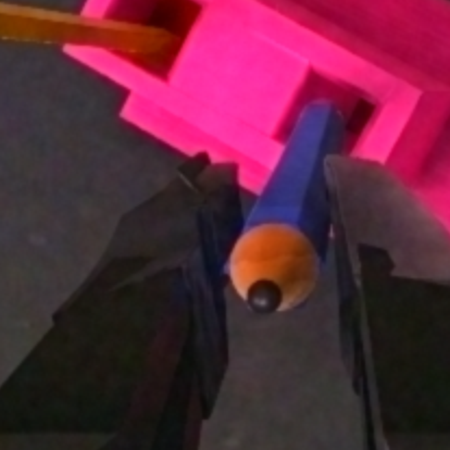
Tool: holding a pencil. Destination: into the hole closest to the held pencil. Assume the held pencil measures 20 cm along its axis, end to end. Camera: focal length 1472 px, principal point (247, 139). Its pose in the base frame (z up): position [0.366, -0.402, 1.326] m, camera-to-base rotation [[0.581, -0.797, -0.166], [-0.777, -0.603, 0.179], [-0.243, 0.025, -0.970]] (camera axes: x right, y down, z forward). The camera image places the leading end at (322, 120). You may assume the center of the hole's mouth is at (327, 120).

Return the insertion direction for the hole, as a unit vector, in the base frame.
[0.00, 0.00, -1.00]
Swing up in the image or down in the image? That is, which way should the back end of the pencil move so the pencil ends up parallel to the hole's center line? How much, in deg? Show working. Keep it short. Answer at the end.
Leading end at (322, 120)
50 mm back along its center line: (315, 143)
If it were straight, that would be at (274, 123)
The difference has a component of 19.0 px down in the image
At about 4.98 px/mm, that's 19.0 / 4.98 = 3.8 mm
Its back end leans asin(3.8 / 50) = 4° that way, so its leading end points up in the image
Answer: 4° up
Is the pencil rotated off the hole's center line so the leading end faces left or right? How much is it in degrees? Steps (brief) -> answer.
Leading end at (322, 120)
50 mm back along its center line: (315, 143)
If it were straight, that would be at (274, 123)
The difference has a component of 39.8 px right
At about 4.88 px/mm, that's 39.8 / 4.88 = 8.2 mm
Its back end leans asin(8.2 / 50) = 9° that way, so its leading end points left
Answer: 9° left
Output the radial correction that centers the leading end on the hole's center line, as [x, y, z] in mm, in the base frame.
[0.0, 0.0, 0.0]
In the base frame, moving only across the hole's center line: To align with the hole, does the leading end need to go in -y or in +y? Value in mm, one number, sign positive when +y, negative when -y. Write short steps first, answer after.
Move right ≈ 0.0 mm, along [0.60, -0.80, 0.00]
Move down in the image ≈ 0.0 mm, along [-0.80, -0.60, 0.00]
y: 0.0 × -0.8 + 0.0 × -0.6 = 0.0 mm
Answer: 0.0
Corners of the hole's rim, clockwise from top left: (310, 63), (383, 103), (343, 177), (271, 136)
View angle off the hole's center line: 11°
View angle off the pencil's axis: 5°
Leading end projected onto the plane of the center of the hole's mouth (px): (326, 120)
